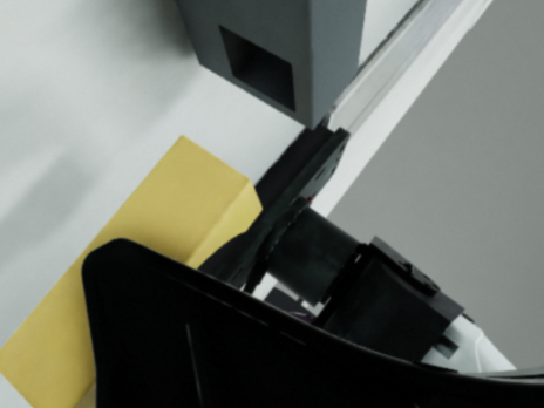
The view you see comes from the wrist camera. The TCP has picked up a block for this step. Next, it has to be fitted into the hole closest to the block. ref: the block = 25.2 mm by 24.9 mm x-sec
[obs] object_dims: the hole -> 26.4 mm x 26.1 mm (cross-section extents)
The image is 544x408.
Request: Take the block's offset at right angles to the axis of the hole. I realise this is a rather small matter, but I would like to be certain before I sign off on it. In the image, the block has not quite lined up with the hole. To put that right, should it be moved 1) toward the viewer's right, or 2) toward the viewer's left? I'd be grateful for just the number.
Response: 2

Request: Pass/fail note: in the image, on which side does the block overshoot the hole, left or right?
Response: Right

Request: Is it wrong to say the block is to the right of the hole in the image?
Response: No
